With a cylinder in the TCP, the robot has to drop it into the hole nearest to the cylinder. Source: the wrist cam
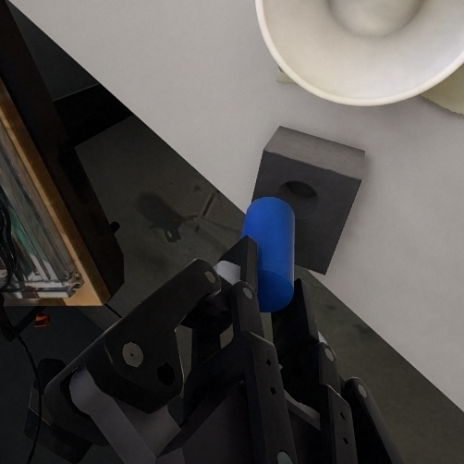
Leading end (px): (270,216)
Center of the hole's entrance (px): (296,200)
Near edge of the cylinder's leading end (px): (277,197)
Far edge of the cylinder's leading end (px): (262,234)
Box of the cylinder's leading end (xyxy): [245, 196, 294, 235]
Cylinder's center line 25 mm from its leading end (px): (267,244)
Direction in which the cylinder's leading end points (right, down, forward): [0.12, -0.49, 0.87]
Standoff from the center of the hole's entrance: 34.8 mm

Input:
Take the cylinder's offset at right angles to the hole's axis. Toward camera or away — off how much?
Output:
3.2 mm toward the camera.

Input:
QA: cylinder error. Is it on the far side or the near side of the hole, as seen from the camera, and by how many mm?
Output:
Near side, 3.2 mm

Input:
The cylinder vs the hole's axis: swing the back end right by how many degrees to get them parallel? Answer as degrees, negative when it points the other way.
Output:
-12

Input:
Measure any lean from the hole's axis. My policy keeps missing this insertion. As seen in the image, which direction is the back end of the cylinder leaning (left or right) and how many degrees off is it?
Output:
Right, 12 degrees
